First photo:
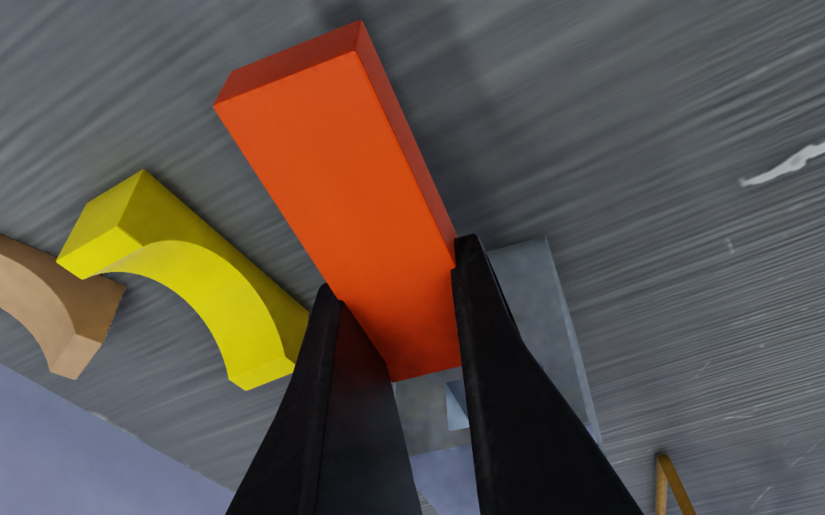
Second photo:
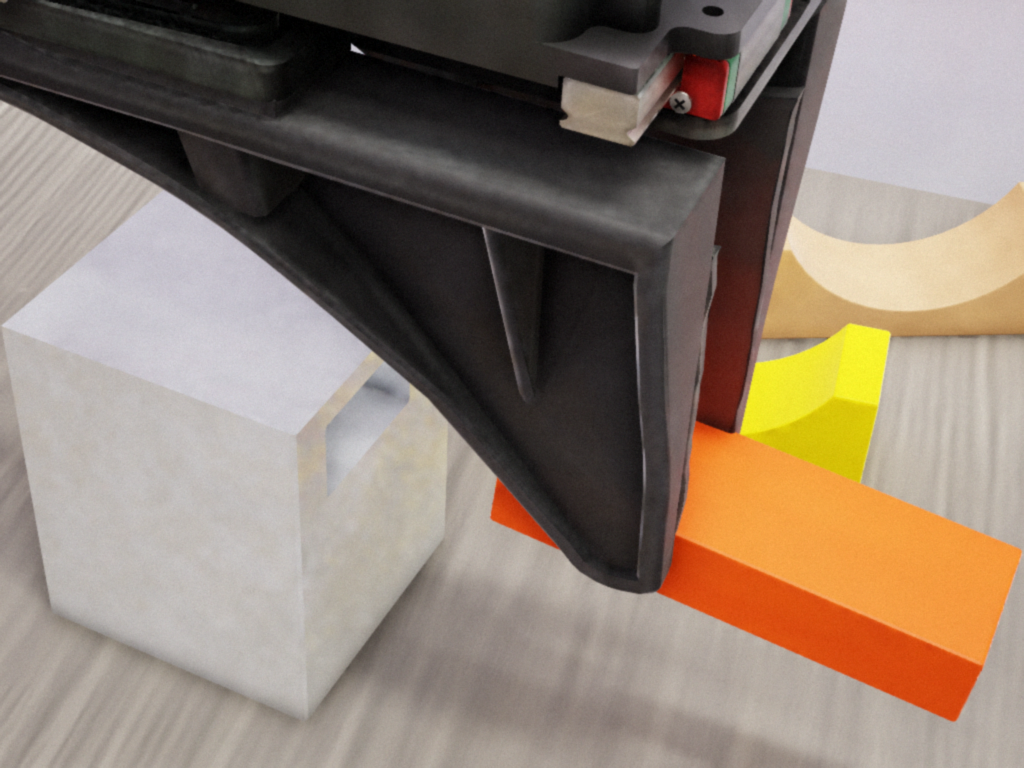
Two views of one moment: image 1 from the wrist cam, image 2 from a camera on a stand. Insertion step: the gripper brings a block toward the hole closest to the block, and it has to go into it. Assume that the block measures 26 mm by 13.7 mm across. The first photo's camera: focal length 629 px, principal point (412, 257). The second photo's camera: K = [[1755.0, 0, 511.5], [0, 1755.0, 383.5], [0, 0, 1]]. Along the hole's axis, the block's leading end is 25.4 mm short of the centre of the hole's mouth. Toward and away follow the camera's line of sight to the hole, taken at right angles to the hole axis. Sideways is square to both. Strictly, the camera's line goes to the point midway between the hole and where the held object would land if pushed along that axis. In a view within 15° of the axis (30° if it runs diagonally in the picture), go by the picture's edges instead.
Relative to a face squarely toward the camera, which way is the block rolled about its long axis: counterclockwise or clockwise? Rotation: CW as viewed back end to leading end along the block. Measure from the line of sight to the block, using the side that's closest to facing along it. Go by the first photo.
Clockwise
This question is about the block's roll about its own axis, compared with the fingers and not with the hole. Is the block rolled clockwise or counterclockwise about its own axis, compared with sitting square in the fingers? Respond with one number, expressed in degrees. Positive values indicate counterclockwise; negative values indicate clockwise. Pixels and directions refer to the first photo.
+1
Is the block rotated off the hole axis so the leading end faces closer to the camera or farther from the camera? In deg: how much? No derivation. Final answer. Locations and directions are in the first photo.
Closer, 5°
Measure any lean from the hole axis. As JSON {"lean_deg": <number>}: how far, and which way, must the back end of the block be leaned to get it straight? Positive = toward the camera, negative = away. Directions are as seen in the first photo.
{"lean_deg": 5}
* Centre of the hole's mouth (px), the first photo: (495, 395)
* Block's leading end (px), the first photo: (442, 348)
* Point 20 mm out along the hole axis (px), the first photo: (474, 354)
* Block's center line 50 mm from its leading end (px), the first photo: (354, 185)
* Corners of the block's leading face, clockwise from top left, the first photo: (393, 340), (492, 314), (498, 358), (391, 384)
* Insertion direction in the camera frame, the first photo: [0.35, 0.65, 0.67]
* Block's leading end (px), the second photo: (528, 439)
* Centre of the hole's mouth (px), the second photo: (369, 413)
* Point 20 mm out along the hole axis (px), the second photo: (480, 453)
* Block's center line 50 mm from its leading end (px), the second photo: (824, 564)
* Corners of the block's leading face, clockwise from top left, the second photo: (567, 361), (555, 422), (488, 520), (498, 459)
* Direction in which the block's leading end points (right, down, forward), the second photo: [-0.90, -0.37, 0.24]
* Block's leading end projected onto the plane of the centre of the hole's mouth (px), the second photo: (388, 389)
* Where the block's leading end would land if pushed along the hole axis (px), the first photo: (473, 402)
